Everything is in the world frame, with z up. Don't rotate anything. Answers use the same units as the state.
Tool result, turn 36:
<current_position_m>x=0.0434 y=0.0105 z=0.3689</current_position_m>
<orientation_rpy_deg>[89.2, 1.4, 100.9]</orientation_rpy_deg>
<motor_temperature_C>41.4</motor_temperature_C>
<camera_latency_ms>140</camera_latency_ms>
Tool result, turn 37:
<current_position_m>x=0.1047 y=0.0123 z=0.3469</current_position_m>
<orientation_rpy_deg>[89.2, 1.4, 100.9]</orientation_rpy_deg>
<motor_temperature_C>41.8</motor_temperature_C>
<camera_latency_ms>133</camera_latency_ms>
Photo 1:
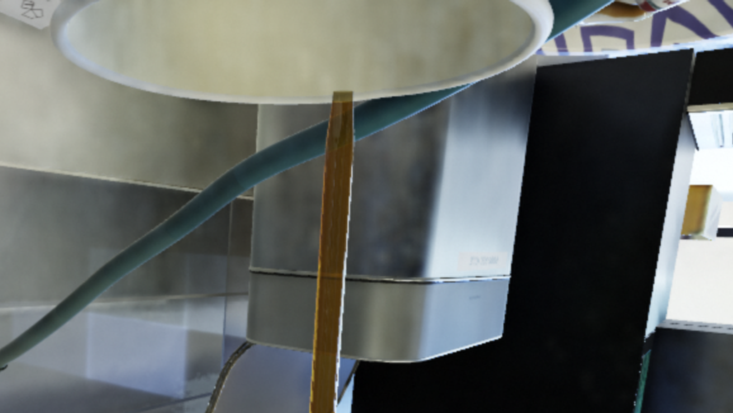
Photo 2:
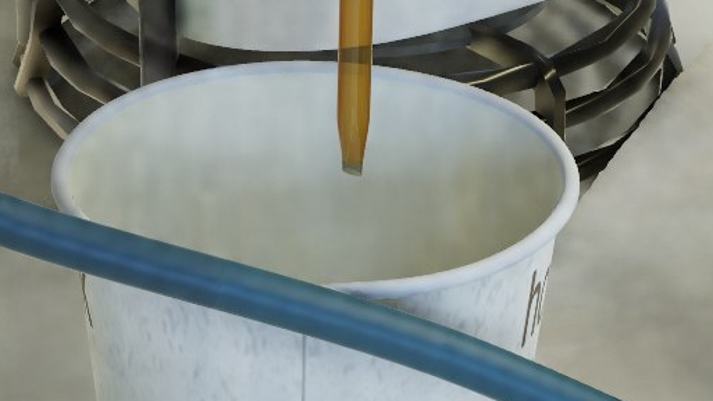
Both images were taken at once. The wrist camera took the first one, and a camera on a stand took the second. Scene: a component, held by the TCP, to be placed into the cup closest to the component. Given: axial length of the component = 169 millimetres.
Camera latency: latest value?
133 ms
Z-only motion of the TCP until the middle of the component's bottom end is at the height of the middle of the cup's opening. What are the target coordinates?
x=0.1047 y=0.0123 z=0.3418
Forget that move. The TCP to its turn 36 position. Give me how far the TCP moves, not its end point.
x=-0.0613 y=-0.0018 z=0.0220
